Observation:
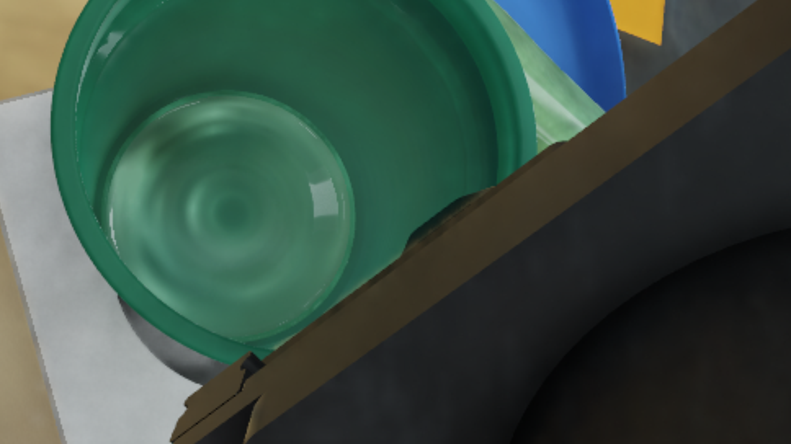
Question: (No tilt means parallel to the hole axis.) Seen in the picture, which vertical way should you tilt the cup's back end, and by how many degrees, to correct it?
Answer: Down, 2°
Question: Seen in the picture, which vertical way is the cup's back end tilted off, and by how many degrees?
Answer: Up, 2°
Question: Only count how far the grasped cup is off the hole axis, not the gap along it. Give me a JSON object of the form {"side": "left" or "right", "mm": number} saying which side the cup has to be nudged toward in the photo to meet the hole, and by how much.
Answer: {"side": "right", "mm": 5.5}
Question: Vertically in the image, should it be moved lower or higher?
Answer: Lower
